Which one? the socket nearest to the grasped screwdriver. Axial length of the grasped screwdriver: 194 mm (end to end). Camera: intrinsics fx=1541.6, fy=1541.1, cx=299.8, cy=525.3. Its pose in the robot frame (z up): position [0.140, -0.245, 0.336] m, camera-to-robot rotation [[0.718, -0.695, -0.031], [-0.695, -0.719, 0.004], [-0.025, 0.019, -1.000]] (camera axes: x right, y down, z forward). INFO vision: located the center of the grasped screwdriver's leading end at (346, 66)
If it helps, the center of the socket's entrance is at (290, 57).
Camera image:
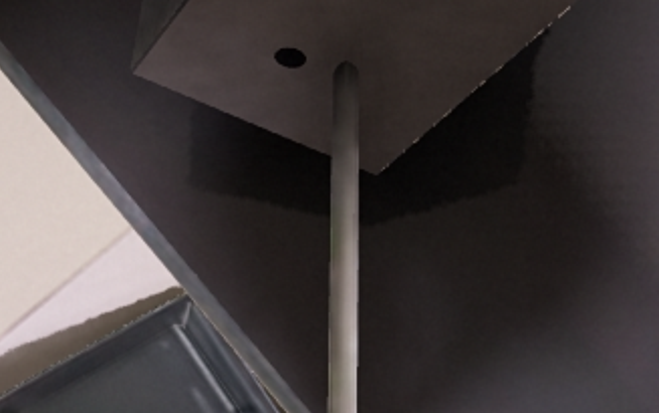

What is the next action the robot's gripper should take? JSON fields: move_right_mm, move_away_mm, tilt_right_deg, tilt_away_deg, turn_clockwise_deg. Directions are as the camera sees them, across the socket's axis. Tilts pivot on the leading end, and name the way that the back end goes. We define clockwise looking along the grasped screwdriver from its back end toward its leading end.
{"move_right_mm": -10.0, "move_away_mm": 3.4, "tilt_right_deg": -5, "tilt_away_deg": -1, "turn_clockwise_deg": 0}

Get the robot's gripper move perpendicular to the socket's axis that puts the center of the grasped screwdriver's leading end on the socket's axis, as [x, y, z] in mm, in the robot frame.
[-7.3, 7.1, -2.6]

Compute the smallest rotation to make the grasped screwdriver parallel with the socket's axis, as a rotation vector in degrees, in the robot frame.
[-2, -1, -5]

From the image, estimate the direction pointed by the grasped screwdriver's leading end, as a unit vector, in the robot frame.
[0.65, 0.67, -0.36]

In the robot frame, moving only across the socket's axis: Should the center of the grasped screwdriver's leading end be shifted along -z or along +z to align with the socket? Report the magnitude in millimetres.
-z, 2.6 mm

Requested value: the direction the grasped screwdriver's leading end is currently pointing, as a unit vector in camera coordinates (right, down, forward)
[0.02, -0.94, 0.34]

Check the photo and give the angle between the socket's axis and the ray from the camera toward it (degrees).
52 degrees

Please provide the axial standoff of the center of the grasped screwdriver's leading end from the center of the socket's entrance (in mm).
2.9 mm

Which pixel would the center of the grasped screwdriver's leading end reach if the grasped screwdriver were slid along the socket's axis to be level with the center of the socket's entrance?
(347, 53)

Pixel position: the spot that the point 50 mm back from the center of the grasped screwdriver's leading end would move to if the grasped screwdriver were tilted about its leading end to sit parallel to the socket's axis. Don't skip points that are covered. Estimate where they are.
(318, 316)

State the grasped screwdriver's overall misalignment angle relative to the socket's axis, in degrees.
5 degrees
